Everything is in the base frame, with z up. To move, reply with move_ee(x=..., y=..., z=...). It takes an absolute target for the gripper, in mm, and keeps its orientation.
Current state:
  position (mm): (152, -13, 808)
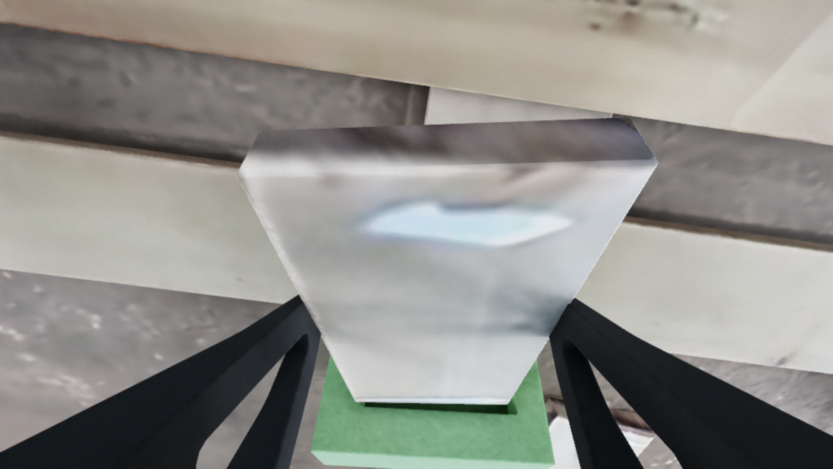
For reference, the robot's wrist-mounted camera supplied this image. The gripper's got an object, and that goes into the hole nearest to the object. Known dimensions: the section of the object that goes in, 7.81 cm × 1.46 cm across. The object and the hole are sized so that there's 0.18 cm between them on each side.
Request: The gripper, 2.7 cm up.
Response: move_ee(x=152, y=-13, z=835)
